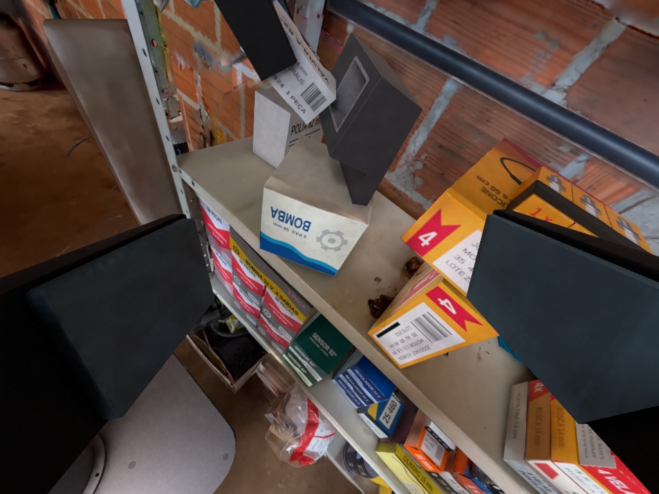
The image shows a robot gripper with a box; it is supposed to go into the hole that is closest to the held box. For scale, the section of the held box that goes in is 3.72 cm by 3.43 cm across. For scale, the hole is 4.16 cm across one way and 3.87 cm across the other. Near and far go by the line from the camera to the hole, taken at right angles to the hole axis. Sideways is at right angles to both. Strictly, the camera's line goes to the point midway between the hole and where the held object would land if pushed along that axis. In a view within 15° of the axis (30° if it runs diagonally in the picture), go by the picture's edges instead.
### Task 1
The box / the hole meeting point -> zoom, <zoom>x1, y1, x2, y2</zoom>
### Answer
<zoom>240, 30, 390, 180</zoom>
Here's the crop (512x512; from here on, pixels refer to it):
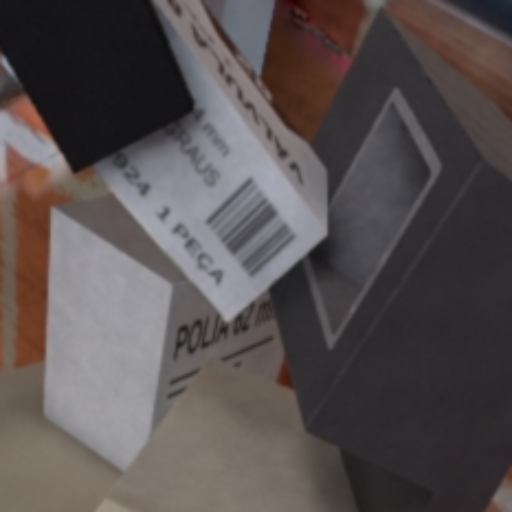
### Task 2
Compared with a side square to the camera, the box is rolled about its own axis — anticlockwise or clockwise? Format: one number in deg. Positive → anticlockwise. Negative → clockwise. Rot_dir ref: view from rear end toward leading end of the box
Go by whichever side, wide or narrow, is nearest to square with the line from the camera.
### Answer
-17
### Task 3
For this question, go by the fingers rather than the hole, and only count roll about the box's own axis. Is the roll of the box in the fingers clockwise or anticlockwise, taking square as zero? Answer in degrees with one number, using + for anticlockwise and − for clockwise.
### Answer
-1
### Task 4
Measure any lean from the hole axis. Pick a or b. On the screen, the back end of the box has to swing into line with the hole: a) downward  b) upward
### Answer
a
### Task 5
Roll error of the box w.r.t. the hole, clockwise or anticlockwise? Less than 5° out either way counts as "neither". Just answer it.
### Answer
Clockwise
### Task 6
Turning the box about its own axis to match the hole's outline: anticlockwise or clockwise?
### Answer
Anticlockwise
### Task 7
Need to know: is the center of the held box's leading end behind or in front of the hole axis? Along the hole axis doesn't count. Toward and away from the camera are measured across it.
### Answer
Behind
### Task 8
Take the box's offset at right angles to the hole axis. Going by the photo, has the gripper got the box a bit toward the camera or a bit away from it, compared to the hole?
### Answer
A bit away from the camera, 24.6 mm.
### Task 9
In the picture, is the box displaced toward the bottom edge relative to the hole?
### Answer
Yes
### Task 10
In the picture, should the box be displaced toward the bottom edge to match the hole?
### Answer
No
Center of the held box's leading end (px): (277, 247)
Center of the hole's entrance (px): (362, 219)
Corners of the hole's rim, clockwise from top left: (392, 100), (435, 175), (333, 336), (306, 253)
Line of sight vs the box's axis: 73°
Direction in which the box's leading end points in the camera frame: [0.63, 0.44, 0.65]
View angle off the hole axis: 68°
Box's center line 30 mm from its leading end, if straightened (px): (174, 185)
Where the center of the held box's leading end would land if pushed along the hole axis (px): (302, 262)
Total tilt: 20°
